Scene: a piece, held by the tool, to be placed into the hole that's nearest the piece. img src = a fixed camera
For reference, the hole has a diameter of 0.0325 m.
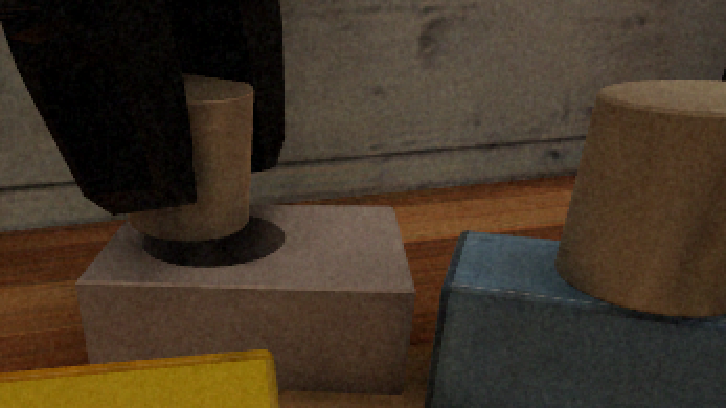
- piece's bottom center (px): (188, 218)
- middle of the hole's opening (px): (213, 237)
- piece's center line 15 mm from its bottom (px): (187, 154)
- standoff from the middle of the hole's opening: 2.2 mm
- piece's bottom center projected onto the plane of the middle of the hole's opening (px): (189, 227)
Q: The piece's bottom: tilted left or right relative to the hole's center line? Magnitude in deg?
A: 3° left
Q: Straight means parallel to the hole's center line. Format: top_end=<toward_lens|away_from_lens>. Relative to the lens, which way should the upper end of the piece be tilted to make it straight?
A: top_end=away_from_lens
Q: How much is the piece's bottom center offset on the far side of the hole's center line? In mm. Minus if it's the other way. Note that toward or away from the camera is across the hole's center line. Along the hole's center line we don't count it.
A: 7.9
